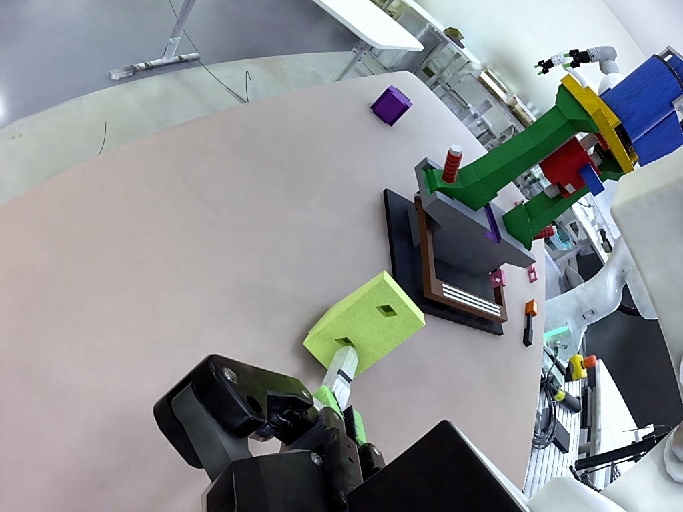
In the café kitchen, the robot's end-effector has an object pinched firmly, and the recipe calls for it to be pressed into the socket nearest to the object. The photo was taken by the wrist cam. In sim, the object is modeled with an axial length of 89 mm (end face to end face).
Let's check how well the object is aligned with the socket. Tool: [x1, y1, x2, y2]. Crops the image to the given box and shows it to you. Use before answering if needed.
[320, 320, 420, 420]
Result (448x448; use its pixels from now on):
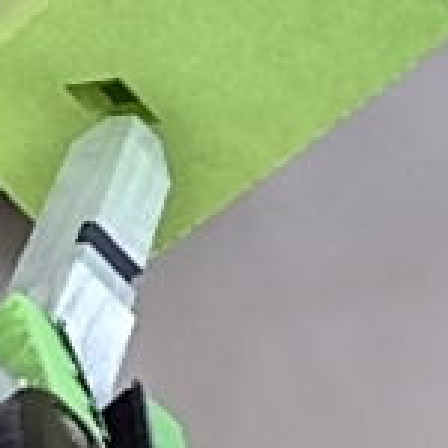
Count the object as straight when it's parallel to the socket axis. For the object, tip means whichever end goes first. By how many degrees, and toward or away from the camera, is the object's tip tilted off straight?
2.7 degrees, toward the camera.
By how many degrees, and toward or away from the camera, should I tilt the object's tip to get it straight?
2.7 degrees, away from the camera.
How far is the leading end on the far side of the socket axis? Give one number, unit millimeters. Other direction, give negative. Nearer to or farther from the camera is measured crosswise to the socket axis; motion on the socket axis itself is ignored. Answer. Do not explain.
+0.4
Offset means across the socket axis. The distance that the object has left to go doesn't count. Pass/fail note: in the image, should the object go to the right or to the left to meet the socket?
To the left
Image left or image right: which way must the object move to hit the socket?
Image left
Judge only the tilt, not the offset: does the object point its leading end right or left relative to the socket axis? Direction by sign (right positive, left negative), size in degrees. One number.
+1.4
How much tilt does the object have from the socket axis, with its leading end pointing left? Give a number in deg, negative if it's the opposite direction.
-1.4
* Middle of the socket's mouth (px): [112, 104]
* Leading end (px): [134, 129]
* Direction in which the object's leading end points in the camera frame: [0.19, -0.22, 0.96]
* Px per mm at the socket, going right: 5.9
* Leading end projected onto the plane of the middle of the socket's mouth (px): [138, 115]
